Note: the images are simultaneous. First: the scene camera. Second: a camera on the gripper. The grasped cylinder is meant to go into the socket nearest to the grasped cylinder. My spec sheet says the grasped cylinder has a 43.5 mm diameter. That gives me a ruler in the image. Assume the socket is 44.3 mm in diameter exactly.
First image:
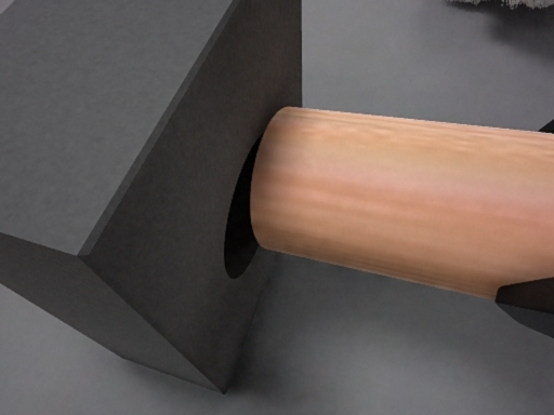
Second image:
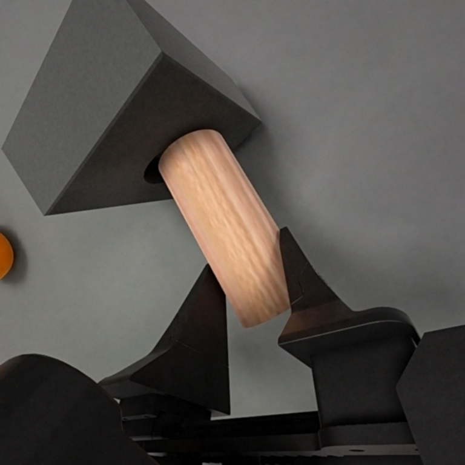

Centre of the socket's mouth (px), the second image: [175, 162]
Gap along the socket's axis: 4.2 mm
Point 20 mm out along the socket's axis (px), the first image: [320, 222]
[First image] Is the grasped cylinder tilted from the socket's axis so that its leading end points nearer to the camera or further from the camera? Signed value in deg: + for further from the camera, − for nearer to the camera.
7.8
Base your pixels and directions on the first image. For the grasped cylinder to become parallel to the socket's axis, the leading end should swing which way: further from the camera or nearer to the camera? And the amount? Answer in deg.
Nearer, 7.8 deg
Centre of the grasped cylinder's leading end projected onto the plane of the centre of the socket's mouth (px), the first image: [267, 175]
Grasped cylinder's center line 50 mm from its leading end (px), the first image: [453, 207]
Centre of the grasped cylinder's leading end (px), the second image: [191, 155]
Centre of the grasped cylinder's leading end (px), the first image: [280, 178]
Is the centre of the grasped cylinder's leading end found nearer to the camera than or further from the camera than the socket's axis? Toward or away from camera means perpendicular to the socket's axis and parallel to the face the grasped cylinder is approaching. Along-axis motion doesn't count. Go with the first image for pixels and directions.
Further
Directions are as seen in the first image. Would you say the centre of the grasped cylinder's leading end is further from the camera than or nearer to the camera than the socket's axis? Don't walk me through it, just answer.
Further
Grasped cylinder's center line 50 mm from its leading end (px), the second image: [231, 224]
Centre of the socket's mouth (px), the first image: [254, 205]
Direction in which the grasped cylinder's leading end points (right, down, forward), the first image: [-0.92, -0.17, 0.34]
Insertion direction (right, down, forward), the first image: [-0.95, -0.24, 0.21]
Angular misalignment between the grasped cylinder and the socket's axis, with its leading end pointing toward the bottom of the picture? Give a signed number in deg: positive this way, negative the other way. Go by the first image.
3.5
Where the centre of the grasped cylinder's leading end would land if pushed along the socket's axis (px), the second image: [187, 150]
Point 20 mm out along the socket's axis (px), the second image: [193, 188]
